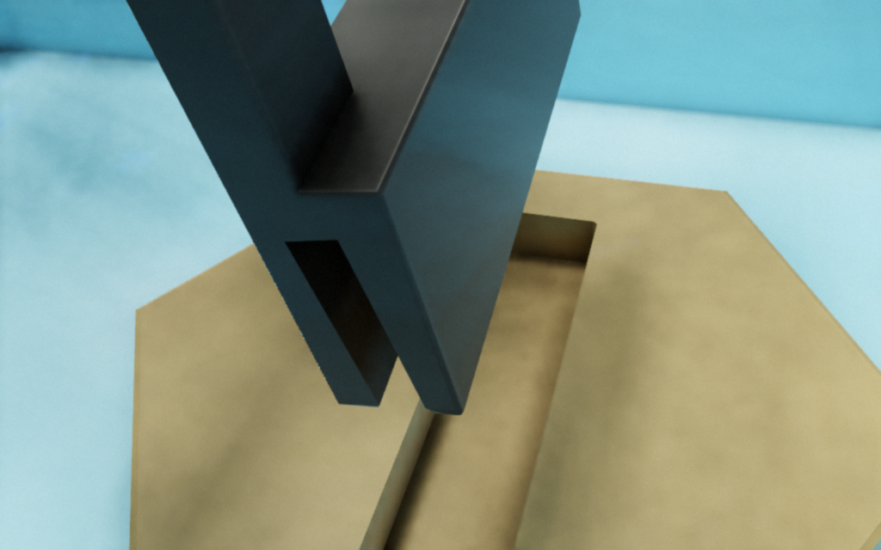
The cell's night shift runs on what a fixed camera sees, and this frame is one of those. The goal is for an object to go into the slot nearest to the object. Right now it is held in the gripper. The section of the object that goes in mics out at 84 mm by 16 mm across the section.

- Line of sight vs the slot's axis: 43°
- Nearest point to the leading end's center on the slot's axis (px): (489, 183)
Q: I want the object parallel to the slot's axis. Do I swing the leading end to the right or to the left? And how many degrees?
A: 10° left
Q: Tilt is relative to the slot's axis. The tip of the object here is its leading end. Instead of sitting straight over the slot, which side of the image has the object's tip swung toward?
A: Right
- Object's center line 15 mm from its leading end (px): (459, 90)
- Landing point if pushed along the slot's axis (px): (488, 361)
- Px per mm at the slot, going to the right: 5.8
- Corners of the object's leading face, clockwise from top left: (493, 22), (581, 16), (463, 418), (336, 406)
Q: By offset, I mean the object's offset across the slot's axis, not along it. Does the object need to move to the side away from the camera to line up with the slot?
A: No
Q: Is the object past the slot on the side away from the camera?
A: Yes
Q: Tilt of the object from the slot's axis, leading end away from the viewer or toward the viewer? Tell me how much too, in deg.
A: 4° away
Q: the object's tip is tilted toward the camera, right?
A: no
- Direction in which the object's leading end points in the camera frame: [0.23, 0.69, 0.69]
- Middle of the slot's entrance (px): (494, 369)
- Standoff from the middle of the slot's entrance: 39 mm
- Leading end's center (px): (481, 175)
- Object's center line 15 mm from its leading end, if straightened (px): (478, 83)
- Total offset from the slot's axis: 2 mm
